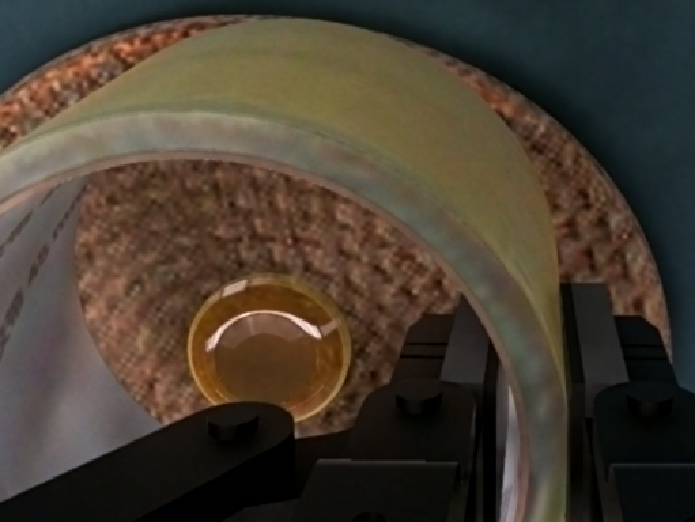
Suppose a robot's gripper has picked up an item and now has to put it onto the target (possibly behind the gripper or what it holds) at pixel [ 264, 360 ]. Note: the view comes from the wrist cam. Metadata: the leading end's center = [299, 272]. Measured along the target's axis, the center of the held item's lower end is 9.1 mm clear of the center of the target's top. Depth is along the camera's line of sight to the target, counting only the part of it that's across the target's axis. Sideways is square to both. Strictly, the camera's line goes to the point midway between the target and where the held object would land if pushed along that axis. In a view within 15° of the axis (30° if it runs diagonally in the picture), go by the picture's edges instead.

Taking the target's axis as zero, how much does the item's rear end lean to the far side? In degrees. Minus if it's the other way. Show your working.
If it were straight, the item would be seen about 27° from end-on
It's seen about 28° from end-on
Its rear end leans 28 - 27 = 1° to the far side, so its leading end points to the near side
Answer: 1
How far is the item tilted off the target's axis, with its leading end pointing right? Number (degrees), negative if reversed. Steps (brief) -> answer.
Leading end at [299, 272]
30 mm back along its center line: [253, 363]
If it were straight, that would be at [257, 360]
The difference has a component of 2.8 px left
At about 6.99 px/mm, that's 2.8 / 6.99 = 0.4 mm
Its rear end leans asin(0.4 / 30) = 1° that way, so its leading end points right
Answer: 1
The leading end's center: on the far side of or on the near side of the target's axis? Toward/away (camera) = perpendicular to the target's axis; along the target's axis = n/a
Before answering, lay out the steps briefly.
Leading end at [299, 272], target at [264, 360]
Gap along the axis ≈ 9.1 mm
Pushed straight on, it lands at [309, 250]
Its miss has a component of 118.7 px to the near side
Scale that way ≈ 5.09 px/mm
Offset = 118.7 / 5.09 = 23.3 mm
Answer: near side
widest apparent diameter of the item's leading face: 521 px
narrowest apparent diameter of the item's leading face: 478 px
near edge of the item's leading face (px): [403, 43]
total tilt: 1 degree
